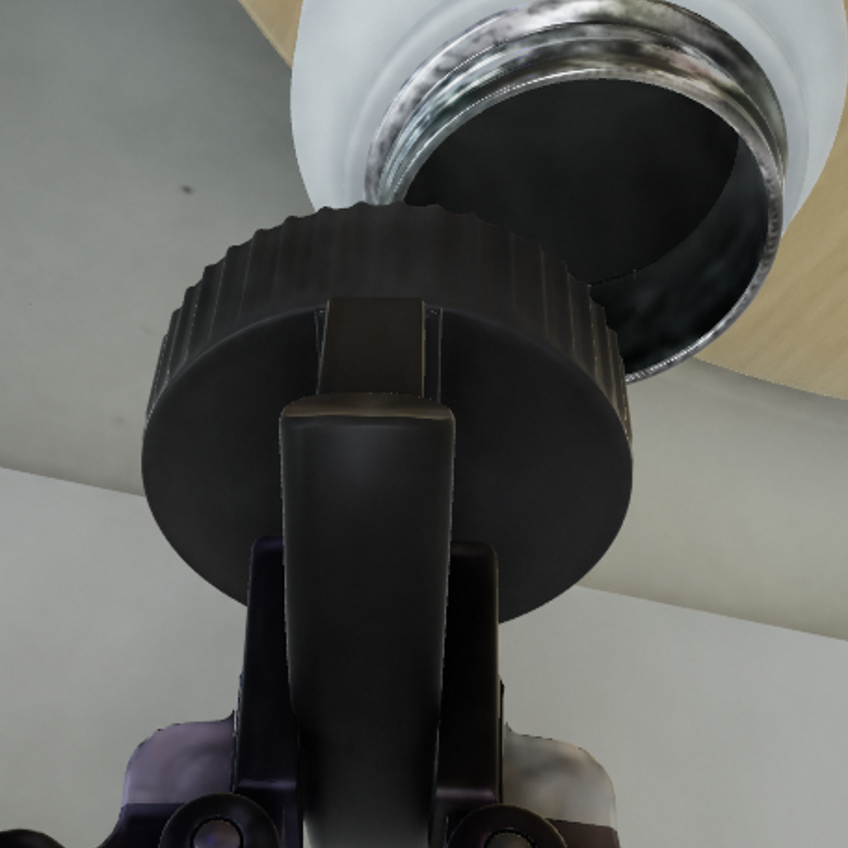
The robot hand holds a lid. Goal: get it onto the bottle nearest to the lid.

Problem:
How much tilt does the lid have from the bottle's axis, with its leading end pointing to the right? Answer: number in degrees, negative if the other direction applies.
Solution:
0
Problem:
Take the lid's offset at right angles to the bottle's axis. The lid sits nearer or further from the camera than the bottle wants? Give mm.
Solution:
Further, 13 mm.
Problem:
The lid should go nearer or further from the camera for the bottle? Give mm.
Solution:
Nearer, 13 mm.
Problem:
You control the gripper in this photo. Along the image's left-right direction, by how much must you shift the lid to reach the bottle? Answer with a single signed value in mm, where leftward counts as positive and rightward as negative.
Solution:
-29 mm
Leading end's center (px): (387, 396)
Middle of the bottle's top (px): (577, 251)
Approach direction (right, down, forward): [0.08, -0.73, 0.68]
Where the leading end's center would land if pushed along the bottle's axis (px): (389, 333)
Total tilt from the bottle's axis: 0 deg
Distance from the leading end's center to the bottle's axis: 32 mm
